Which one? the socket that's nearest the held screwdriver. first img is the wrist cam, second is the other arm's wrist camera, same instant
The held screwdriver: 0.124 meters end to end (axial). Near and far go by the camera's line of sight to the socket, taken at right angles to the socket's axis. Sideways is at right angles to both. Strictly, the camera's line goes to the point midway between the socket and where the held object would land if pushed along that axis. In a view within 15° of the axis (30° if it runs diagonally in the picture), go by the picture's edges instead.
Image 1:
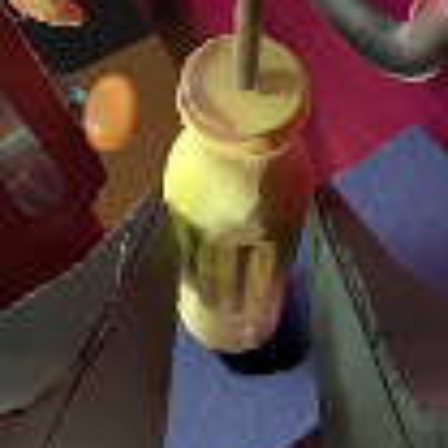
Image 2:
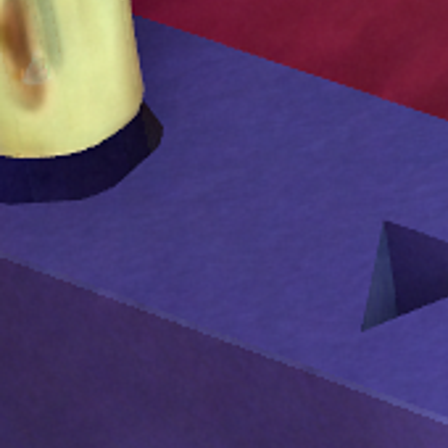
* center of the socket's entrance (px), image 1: [261, 324]
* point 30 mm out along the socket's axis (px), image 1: [244, 244]
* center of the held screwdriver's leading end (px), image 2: [58, 120]
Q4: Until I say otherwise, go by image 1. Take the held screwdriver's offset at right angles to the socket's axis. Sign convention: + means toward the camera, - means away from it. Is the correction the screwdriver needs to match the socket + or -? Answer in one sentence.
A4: The correction is +.
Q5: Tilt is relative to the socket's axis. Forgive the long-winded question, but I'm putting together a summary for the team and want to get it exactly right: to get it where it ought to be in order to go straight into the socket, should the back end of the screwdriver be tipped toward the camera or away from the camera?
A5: Away
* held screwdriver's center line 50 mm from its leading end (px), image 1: [240, 156]
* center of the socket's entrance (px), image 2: [61, 143]
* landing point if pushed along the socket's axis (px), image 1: [235, 324]
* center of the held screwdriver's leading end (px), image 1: [230, 308]
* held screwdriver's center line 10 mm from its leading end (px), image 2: [41, 38]
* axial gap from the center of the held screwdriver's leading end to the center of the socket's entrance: 6.7 mm
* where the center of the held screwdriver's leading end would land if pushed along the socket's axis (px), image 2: [69, 168]
